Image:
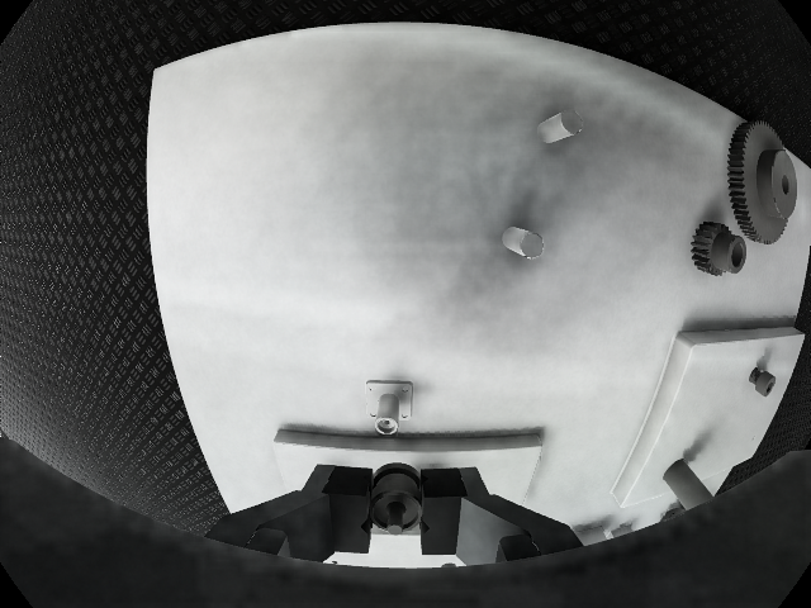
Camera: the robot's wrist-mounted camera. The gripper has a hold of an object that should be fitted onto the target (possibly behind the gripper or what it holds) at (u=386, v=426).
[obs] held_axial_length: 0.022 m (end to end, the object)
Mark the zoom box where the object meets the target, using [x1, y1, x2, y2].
[250, 388, 470, 608]
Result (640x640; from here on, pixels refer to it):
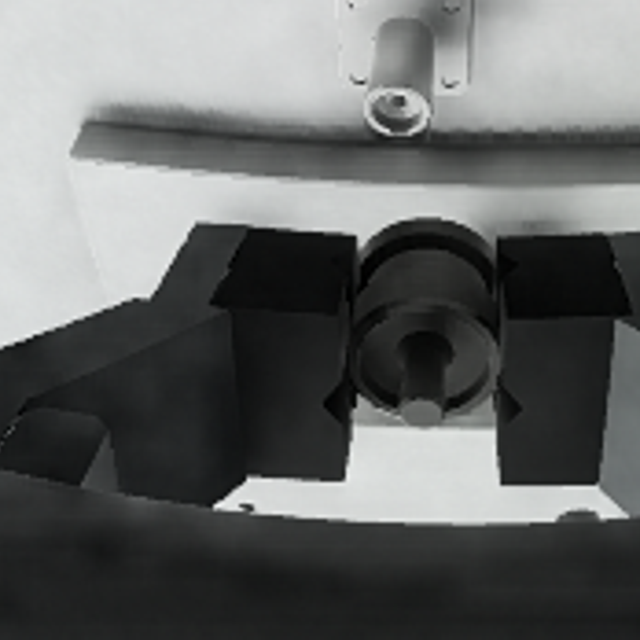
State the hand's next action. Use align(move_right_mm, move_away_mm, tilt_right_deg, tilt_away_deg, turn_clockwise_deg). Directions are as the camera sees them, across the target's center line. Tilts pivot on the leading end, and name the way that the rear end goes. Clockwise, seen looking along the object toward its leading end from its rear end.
align(-4.5, 0.7, 1, 19, 0)
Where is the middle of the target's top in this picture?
[397, 112]
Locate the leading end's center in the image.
[427, 280]
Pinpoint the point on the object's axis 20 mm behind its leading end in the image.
[422, 398]
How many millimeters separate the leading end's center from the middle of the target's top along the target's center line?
27.6 mm
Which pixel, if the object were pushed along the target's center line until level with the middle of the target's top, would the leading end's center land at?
[435, 110]
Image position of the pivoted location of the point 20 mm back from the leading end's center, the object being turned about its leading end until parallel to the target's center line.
[420, 448]
